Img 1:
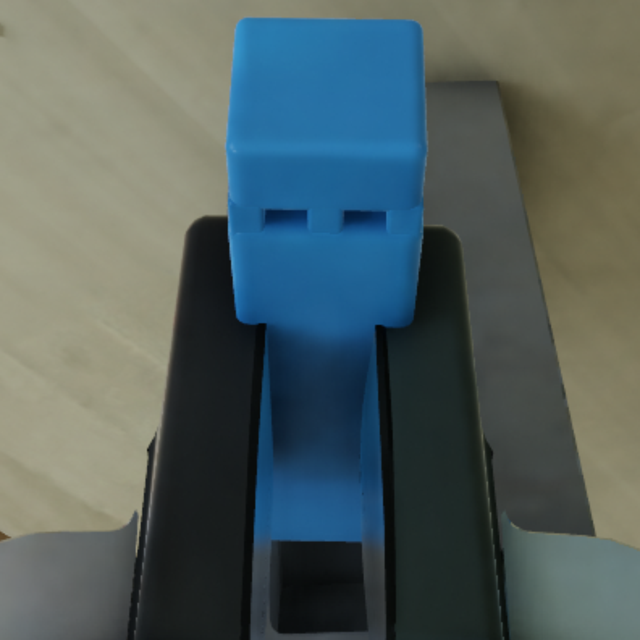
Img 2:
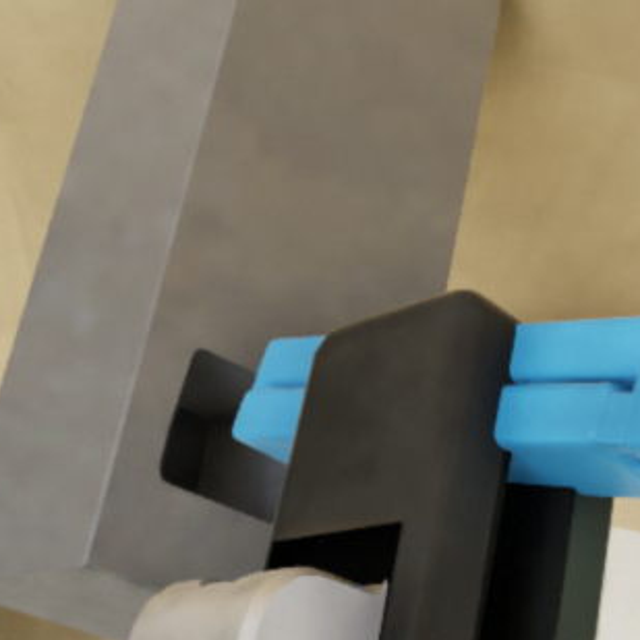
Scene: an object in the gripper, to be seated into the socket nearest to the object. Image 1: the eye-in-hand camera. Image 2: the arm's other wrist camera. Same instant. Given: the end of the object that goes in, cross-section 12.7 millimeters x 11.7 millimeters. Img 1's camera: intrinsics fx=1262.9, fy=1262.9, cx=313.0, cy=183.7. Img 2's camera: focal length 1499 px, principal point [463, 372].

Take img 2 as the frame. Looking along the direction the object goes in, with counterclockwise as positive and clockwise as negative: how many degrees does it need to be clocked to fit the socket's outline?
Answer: 3°
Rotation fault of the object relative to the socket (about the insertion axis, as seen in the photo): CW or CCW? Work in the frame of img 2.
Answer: CW
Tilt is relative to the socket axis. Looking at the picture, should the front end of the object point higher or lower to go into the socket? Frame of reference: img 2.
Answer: lower
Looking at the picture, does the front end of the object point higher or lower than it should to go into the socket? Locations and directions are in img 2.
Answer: higher
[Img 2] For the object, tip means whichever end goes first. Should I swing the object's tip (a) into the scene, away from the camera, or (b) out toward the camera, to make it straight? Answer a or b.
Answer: b
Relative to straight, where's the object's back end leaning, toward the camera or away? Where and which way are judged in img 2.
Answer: It's leaning toward the camera.
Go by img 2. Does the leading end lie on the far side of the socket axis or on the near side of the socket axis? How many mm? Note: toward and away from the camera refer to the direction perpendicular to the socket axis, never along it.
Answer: 2.2 mm to the near side
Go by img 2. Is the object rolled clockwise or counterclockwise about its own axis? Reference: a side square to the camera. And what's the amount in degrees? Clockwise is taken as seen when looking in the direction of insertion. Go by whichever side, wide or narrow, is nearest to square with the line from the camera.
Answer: 22 degrees clockwise
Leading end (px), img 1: [323, 490]
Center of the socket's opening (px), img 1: [349, 560]
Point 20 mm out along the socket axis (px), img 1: [351, 449]
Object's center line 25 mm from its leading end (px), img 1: [326, 367]
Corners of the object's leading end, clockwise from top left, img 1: [262, 436], [386, 438], [388, 547], [257, 545]
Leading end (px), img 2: [288, 408]
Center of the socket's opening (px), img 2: [236, 436]
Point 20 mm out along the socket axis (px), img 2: [350, 410]
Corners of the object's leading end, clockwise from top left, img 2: [261, 334], [349, 384], [314, 481], [222, 435]
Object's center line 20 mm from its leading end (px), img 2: [409, 412]
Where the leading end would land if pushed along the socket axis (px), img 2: [217, 425]
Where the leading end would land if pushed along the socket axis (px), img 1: [324, 558]
